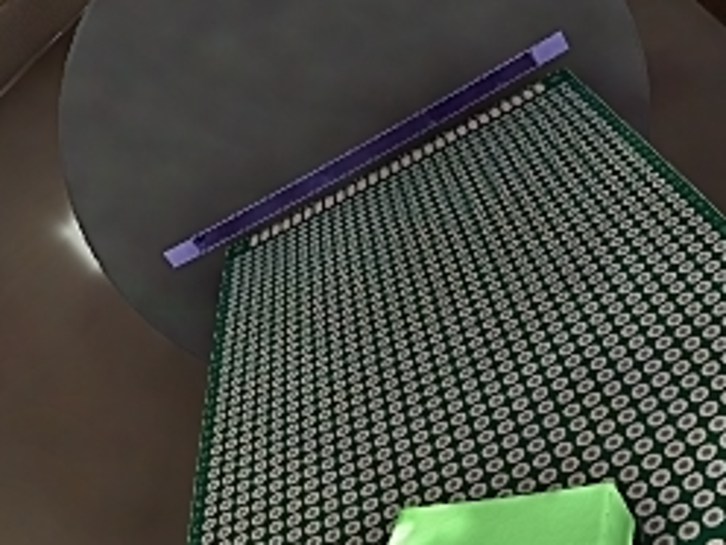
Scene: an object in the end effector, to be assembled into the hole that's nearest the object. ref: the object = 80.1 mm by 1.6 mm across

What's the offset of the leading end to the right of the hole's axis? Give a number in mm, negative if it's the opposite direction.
+6.5
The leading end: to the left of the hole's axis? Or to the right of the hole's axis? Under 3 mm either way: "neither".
right
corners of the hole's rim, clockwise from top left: [191, 240], [530, 49], [538, 64], [200, 252]
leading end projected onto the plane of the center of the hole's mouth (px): [394, 160]
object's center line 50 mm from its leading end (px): [432, 287]
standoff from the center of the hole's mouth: 1.6 mm
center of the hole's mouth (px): [361, 156]
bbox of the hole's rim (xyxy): [191, 49, 538, 252]
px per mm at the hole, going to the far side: 4.5
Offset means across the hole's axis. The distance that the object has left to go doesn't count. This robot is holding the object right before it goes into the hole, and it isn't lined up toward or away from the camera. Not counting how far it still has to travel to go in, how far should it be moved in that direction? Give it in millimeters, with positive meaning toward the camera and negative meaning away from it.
+2.6 mm
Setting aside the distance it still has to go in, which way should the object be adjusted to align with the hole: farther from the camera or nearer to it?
Nearer
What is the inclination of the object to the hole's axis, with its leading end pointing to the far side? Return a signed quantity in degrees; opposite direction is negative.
+1
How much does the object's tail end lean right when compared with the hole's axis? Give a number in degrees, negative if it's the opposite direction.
+1
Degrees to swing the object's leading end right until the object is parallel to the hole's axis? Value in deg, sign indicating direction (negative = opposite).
+1
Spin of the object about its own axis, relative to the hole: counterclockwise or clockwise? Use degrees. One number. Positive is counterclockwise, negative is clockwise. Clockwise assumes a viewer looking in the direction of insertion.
-1
